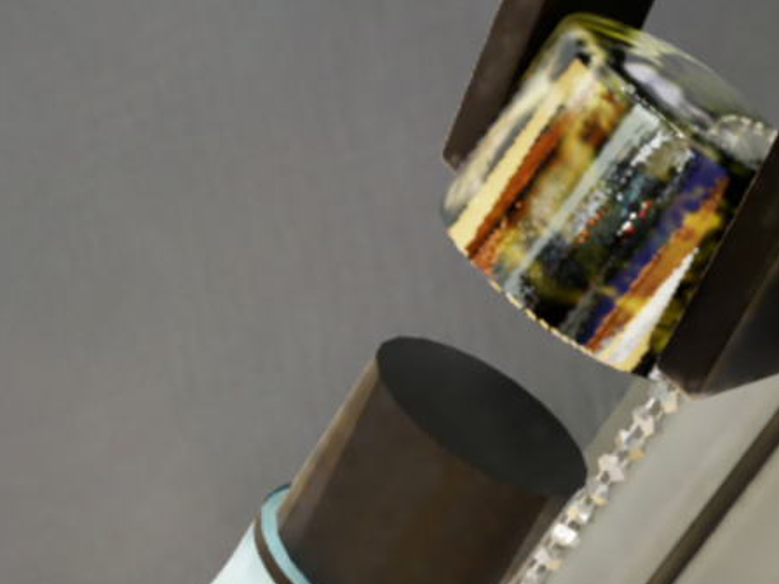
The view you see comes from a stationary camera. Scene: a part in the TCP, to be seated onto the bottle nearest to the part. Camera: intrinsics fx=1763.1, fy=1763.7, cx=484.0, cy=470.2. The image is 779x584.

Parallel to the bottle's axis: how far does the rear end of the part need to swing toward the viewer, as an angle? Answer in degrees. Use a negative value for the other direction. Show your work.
If it were straight, the part would be seen about 72° from end-on
It's seen about 74° from end-on
Its rear end leans 74 - 72 = 2° away from the viewer, so its leading end points toward the viewer
Answer: 2

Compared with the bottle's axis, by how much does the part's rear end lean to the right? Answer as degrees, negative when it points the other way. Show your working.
Leading end at (560, 285)
30 mm back along its center line: (700, 99)
If it were straight, that would be at (688, 92)
The difference has a component of 13.6 px to the right
At about 8.07 px/mm, that's 13.6 / 8.07 = 1.7 mm
Its rear end leans asin(1.7 / 30) = 3° that way, so its leading end points to the left
Answer: 3

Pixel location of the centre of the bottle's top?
(484, 413)

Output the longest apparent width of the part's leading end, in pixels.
298 px

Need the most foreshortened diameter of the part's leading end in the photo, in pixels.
85 px

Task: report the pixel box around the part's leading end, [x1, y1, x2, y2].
[436, 191, 679, 384]

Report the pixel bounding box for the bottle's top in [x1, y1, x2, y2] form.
[375, 335, 589, 495]

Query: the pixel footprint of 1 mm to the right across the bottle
7.4

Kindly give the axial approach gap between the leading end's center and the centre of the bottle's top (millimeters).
20.9 mm

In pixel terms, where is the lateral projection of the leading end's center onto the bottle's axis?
(566, 290)

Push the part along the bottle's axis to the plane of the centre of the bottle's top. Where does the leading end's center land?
(478, 408)
